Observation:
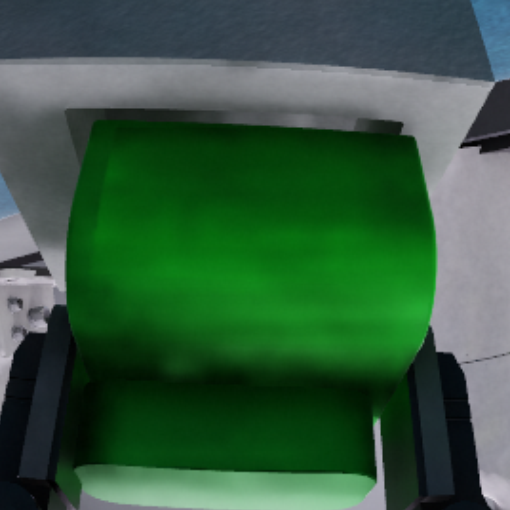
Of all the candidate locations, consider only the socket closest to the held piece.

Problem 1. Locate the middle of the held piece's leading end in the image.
(247, 230)

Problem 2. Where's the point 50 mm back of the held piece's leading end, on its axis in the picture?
(242, 448)

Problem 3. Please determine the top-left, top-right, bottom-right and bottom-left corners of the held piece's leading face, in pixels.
(92, 118), (417, 134), (356, 311), (125, 301)

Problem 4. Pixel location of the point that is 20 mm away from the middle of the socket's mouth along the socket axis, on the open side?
(227, 283)

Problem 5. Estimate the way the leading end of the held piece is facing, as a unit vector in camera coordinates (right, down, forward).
[0.02, -0.81, 0.59]

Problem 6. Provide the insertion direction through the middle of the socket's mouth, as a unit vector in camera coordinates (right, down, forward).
[0.01, -0.91, 0.42]

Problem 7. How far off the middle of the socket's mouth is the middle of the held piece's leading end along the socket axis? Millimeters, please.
7.4 mm

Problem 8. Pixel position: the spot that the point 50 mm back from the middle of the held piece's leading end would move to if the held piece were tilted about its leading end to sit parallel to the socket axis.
(245, 460)

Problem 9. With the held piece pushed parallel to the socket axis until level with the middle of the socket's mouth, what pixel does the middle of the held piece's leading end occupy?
(247, 201)

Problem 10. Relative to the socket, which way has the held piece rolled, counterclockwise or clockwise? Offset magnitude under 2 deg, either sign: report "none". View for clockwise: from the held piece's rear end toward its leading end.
none

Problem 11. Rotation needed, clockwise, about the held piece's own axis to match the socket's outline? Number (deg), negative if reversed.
1

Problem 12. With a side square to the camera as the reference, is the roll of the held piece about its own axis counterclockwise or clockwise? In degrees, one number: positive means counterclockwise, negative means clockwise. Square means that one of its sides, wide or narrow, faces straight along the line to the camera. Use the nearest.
-2

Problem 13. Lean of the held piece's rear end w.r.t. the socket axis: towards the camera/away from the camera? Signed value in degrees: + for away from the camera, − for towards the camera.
-11

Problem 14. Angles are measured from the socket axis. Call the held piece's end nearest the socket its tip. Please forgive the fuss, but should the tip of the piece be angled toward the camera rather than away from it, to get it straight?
Yes

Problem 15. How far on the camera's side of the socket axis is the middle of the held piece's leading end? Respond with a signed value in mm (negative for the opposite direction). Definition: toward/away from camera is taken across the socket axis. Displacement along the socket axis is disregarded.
0.5

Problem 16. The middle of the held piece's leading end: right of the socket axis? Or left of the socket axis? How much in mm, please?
Right, 4.2 mm

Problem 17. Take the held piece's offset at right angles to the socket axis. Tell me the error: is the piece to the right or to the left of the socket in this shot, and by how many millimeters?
To the right, 4.2 millimeters
